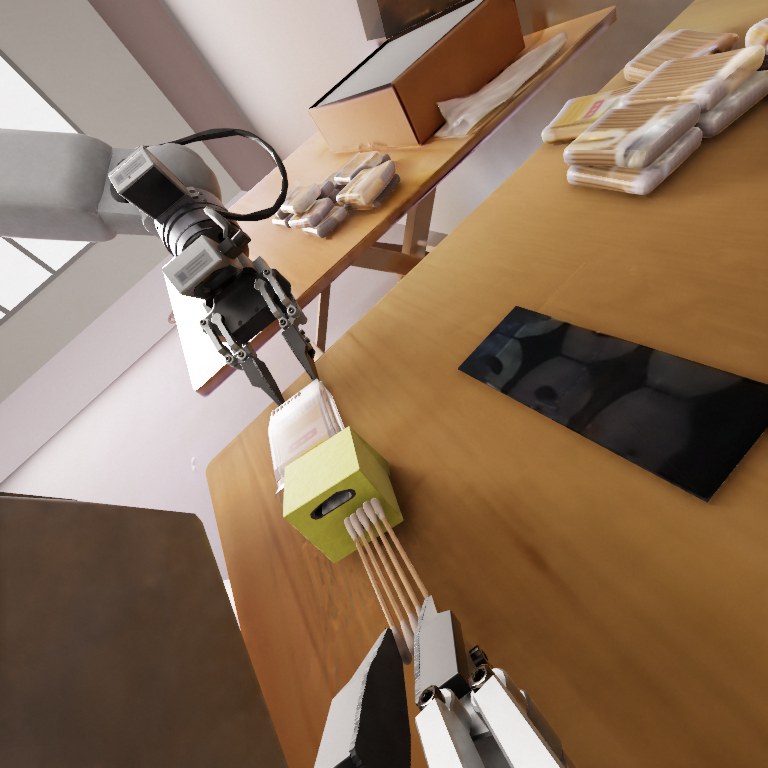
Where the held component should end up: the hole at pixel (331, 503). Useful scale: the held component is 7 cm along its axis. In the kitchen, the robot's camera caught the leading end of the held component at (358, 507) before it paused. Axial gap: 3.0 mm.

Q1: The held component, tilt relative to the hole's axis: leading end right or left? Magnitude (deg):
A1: 11 degrees left
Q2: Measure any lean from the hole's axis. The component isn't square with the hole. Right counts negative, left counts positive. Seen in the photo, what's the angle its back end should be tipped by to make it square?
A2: 11°
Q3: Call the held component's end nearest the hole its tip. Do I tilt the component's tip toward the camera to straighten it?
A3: No.
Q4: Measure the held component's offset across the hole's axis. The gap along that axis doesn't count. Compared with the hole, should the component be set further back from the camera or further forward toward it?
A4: Further forward
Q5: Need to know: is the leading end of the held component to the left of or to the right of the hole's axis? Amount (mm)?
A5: 12.6 mm right
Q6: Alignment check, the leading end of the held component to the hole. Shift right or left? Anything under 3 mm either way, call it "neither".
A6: left
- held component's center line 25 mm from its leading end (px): (378, 548)
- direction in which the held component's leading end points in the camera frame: [-0.40, -0.47, 0.79]
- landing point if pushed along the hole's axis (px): (357, 503)
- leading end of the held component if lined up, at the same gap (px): (332, 507)
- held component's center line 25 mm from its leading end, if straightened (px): (367, 548)
